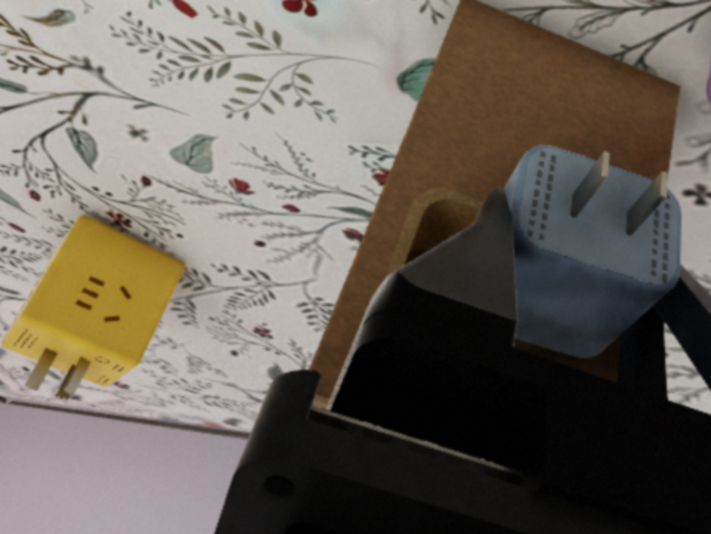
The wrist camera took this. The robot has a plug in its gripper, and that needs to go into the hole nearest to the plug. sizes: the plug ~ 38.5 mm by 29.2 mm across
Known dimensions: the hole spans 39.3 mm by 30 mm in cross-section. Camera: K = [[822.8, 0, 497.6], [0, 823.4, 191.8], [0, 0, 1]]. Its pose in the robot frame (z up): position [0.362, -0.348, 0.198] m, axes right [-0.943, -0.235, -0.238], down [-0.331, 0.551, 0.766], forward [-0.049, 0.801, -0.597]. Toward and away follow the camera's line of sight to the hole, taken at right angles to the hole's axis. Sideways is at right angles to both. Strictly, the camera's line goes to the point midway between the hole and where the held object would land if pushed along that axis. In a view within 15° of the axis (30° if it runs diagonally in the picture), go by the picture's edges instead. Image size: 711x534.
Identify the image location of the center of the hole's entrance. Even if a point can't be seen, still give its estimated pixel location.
[487, 265]
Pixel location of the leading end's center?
[537, 293]
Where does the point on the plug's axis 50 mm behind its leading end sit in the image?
[624, 186]
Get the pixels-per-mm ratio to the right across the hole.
4.0
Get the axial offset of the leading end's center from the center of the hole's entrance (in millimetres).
0.4 mm
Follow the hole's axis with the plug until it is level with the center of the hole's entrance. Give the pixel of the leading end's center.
[536, 293]
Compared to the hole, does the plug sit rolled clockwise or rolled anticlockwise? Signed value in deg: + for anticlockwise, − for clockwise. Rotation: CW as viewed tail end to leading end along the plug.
+5
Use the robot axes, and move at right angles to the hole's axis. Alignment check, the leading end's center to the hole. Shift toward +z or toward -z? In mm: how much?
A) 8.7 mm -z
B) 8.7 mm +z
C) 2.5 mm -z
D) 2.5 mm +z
C
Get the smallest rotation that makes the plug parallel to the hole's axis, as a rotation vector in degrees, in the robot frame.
[0, 0, 1]
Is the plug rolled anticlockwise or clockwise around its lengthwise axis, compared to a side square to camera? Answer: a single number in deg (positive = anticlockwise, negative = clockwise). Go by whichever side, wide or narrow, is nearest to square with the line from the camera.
+27
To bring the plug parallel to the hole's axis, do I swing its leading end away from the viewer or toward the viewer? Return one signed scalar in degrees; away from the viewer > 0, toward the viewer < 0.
+1
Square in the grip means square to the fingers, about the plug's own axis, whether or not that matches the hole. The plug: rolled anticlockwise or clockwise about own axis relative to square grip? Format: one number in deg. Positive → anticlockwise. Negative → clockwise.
+2
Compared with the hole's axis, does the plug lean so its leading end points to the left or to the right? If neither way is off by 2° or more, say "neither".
neither
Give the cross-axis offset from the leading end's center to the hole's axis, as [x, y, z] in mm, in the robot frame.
[13.9, -1.0, -2.5]
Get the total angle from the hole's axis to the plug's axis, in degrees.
1°
